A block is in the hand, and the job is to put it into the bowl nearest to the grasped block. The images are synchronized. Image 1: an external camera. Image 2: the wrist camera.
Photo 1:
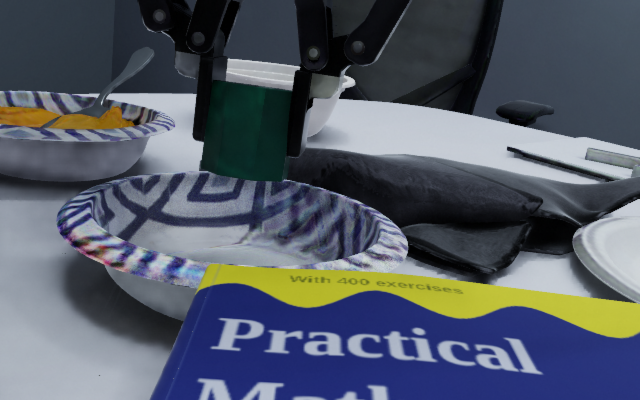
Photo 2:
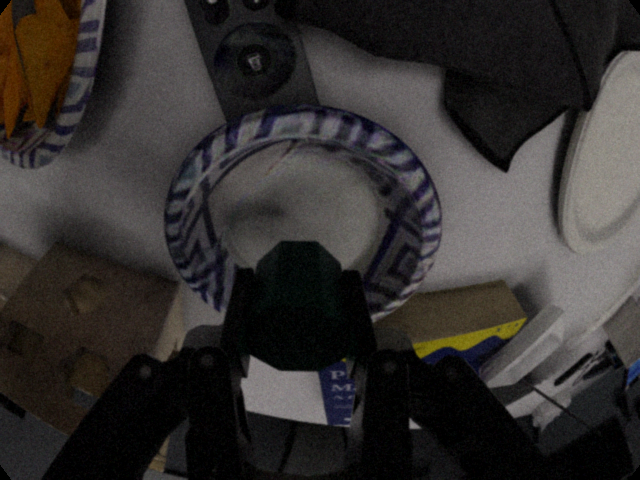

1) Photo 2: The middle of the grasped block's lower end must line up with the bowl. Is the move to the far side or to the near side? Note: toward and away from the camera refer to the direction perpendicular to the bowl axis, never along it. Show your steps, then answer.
Photo 2: leading end at (298, 275), bowl at (301, 261)
Photo 1: leading end at (244, 173), bowl at (240, 211)
Let g be the gap along the axis, d the offset away from photo 2's camera, and s the offset to the right in photo 2
s ≈ -1.1 mm
In photo 2 it looks 6.4 mm out along the axis: 0.67 g + 0.75 d = 6.4
In photo 1 it looks 17.4 mm out along the axis: 0.95 g - 0.31 d - 0.07 s = 17.4
Solving: g = 16.3 mm, d = -6.0 mm
Final answer: Far side
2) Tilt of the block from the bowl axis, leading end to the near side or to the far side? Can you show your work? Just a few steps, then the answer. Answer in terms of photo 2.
If it were straight, the block would be seen about 45° from end-on
It's seen about 37° from end-on
Its rear end leans 45 - 37 = 8° to the near side, so its leading end points to the far side
Final answer: Far side
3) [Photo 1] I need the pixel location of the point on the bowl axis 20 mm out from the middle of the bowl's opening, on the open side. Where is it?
(244, 169)
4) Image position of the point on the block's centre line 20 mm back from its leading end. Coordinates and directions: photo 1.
(250, 129)
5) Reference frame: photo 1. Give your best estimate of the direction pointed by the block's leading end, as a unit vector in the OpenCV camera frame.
[-0.15, 0.98, 0.16]
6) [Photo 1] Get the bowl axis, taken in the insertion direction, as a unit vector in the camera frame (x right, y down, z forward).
[-0.13, 0.95, 0.28]
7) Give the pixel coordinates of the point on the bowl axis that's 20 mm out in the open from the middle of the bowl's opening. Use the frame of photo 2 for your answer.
(300, 290)
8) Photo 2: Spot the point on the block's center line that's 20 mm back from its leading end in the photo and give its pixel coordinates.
(298, 306)
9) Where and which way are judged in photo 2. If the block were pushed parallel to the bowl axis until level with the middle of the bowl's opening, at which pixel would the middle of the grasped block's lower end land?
(299, 252)
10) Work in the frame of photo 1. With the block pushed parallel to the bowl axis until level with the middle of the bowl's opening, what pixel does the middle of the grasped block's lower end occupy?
(241, 207)
